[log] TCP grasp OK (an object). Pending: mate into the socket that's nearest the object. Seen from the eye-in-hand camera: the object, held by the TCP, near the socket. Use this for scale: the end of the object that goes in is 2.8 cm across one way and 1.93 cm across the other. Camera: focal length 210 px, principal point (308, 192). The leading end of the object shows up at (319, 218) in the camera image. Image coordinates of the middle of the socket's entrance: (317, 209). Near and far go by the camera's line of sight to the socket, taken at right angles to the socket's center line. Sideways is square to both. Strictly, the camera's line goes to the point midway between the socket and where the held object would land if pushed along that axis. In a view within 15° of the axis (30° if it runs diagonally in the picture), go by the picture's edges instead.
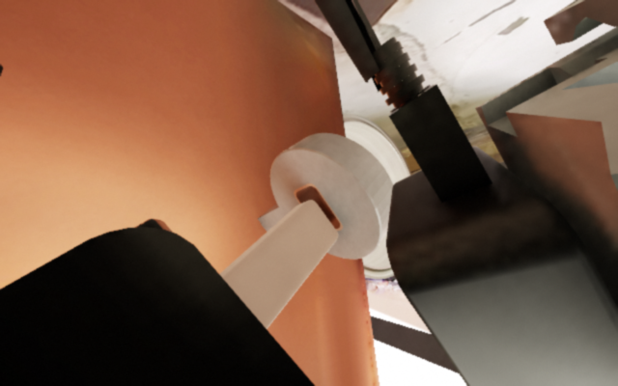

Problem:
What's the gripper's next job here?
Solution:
Turn the object 2.3 degrees clockwise, as seen from its tail end. Move the object 5 mm to the left and 2 mm nearer to the camera. Then guide it straight in.

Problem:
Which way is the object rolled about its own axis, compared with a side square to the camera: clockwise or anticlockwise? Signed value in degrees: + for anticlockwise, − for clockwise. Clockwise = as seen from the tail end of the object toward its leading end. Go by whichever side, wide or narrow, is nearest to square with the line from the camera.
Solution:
-17.6
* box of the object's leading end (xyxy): [298, 197, 341, 237]
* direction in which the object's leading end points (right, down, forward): [0.60, -0.53, 0.60]
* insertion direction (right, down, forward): [0.61, -0.53, 0.59]
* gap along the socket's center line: 2 mm
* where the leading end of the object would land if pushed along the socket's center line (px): (321, 216)
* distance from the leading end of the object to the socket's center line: 5 mm
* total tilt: 0.9 degrees
